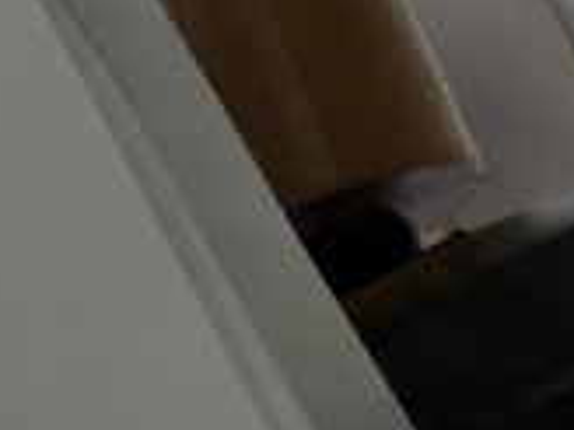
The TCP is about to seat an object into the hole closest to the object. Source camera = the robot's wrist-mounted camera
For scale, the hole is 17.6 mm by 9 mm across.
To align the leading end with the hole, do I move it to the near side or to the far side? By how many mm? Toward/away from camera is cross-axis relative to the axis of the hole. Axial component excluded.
2 mm to the far side
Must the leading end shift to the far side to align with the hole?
yes
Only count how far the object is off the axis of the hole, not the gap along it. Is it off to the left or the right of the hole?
right
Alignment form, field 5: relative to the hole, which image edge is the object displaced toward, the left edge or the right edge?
Right edge
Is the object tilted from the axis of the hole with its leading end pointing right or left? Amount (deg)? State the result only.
1° left
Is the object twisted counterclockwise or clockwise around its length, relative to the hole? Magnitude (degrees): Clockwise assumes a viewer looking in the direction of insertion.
11° counterclockwise
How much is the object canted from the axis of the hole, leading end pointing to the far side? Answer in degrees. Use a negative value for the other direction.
-3
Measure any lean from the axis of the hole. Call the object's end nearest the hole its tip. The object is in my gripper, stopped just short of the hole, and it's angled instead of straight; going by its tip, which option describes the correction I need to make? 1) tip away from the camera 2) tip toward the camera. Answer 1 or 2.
1
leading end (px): (331, 247)
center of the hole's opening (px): (284, 264)
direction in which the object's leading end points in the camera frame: [-0.40, -0.84, 0.38]
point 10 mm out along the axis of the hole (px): (338, 399)
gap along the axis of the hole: 1 mm
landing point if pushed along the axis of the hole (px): (328, 239)
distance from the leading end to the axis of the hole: 4 mm
